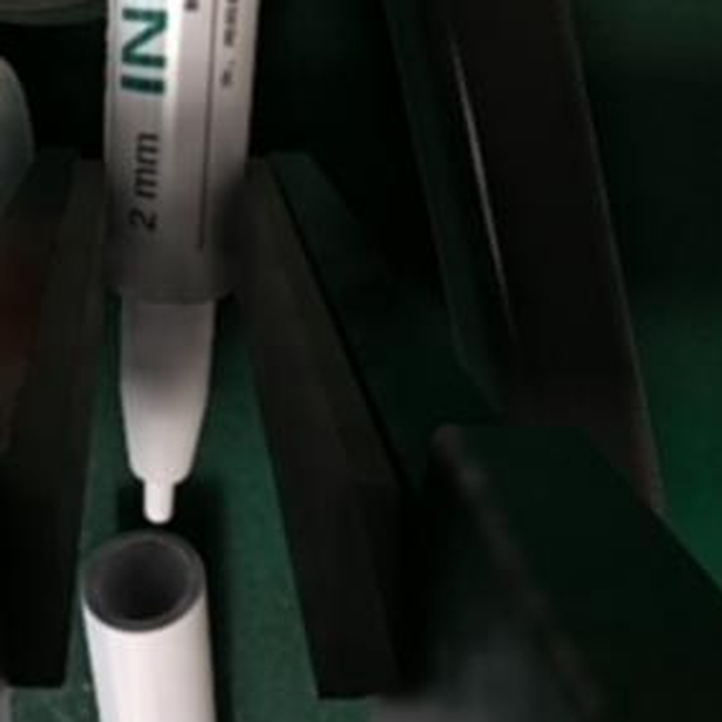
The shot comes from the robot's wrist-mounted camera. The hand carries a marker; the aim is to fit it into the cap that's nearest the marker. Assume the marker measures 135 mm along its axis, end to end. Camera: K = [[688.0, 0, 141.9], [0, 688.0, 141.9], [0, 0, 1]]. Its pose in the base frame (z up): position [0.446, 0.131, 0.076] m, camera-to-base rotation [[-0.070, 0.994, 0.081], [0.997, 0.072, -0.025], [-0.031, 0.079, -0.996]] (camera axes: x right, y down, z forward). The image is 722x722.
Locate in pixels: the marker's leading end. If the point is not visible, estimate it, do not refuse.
[157, 519]
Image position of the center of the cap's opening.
[142, 576]
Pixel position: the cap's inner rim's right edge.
[189, 569]
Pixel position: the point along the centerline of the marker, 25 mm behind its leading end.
[166, 335]
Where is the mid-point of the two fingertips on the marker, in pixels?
[171, 218]
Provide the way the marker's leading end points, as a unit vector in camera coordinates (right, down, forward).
[-0.03, 0.97, 0.25]
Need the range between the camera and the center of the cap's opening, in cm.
9.6 cm
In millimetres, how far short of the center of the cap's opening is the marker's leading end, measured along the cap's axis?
4.6 mm
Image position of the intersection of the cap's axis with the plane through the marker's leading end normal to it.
[138, 543]
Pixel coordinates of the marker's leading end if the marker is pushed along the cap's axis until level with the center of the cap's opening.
[161, 551]
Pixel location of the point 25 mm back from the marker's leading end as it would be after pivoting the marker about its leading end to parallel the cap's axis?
[138, 332]
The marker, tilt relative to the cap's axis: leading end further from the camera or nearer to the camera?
Further
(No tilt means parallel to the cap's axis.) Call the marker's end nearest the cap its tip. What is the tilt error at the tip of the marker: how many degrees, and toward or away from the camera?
2° away from the camera
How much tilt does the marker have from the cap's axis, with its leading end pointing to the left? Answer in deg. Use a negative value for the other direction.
7
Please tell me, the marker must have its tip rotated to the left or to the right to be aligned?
To the right.
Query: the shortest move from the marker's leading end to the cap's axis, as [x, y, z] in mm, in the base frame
[0.9, -2.2, 3.5]
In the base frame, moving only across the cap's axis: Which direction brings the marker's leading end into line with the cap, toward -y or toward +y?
-y
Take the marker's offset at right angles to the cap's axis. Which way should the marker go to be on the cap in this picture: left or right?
left
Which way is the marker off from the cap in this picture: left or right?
right
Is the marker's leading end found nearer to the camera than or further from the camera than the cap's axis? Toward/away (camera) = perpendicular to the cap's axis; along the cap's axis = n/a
Further
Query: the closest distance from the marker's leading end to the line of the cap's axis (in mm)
4.2
